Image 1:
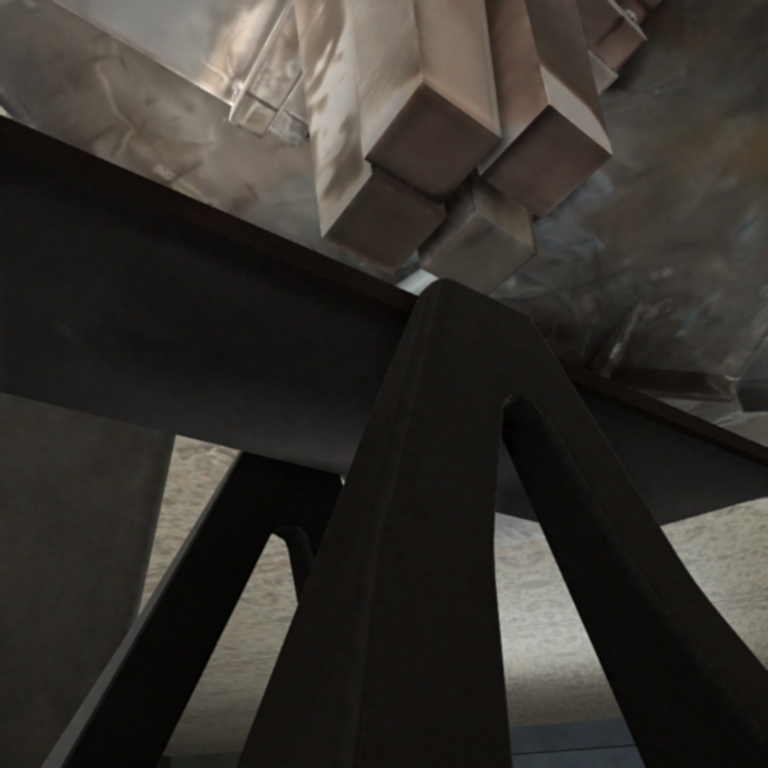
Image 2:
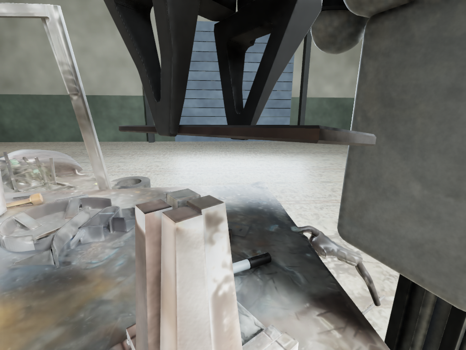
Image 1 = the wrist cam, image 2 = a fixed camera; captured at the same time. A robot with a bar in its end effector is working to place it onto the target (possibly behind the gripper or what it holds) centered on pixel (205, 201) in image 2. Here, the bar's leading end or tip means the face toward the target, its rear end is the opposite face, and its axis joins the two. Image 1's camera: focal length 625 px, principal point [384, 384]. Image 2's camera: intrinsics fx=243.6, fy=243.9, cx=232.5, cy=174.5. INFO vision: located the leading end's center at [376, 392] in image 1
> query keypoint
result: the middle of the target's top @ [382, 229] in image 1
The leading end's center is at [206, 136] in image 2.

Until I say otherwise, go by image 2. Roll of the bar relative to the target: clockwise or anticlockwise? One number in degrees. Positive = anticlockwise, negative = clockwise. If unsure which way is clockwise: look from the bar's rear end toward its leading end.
1
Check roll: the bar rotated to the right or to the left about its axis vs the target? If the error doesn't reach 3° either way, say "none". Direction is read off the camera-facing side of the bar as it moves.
none
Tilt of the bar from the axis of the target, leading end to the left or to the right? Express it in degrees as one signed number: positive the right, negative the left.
-4
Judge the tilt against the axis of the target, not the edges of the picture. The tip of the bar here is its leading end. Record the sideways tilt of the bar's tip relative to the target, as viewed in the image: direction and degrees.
Left, 4°
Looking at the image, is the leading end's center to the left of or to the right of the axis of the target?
Right
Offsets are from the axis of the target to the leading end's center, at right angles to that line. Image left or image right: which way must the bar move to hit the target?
Image left
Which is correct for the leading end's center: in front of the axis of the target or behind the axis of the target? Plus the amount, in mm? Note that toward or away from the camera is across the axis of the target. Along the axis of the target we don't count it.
2.2 mm in front
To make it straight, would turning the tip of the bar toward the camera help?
No
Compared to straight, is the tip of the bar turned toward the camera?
Yes
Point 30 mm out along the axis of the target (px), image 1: [387, 357]
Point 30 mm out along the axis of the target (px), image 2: [204, 150]
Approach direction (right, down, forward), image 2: [-0.01, 0.96, 0.27]
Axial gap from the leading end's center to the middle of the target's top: 37.8 mm
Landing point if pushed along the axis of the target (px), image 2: [207, 202]
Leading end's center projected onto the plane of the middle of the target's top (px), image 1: [372, 222]
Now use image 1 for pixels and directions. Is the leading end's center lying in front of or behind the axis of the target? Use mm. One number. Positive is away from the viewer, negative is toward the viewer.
-1.7
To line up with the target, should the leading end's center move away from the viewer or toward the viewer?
Away
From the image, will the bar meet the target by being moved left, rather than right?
No
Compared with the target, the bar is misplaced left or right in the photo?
Left
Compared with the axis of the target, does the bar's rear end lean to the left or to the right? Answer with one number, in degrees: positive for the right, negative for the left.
-1
